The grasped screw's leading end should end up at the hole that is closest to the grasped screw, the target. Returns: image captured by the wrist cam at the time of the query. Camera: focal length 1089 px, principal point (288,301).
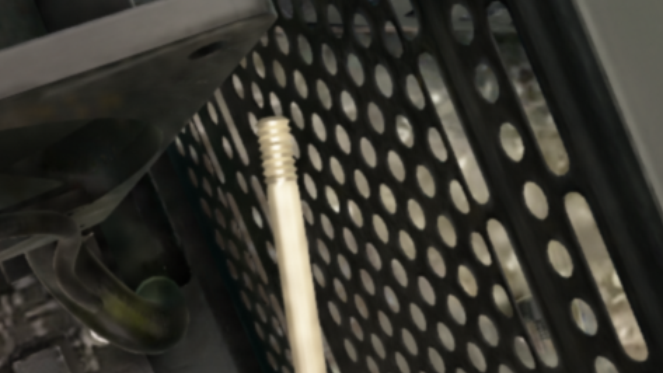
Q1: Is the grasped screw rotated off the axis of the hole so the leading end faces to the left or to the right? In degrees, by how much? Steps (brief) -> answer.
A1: Leading end at (271,118)
20 mm back along its center line: (302,317)
If it were straight, that would be at (350,303)
The difference has a component of 49.6 px to the left
At about 10.0 px/mm, that's 49.6 / 10.0 = 5.0 mm
Its tail end leans asin(5.0 / 20) = 14° that way, so its leading end points to the right
=> 14 deg right

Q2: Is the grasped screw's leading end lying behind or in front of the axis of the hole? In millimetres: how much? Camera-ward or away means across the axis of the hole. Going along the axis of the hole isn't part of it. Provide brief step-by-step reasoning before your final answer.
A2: Leading end at (271,118), hole at (207,49)
Gap along the axis ≈ 8.4 mm
Pushed straight in, it lands at (238,39)
Its miss has a component of 3.1 px away from the viewer
Scale that way ≈ 2.0 px/mm
Offset = 3.1 / 2.0 = 1.6 mm
=> 1.6 mm behind

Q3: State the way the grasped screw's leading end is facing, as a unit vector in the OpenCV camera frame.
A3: [-0.15, -0.99, -0.03]

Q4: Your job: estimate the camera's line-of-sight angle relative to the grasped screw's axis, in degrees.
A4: 82

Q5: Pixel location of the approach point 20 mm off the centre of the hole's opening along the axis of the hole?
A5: (288,238)

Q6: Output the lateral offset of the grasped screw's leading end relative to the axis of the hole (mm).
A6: 3.5
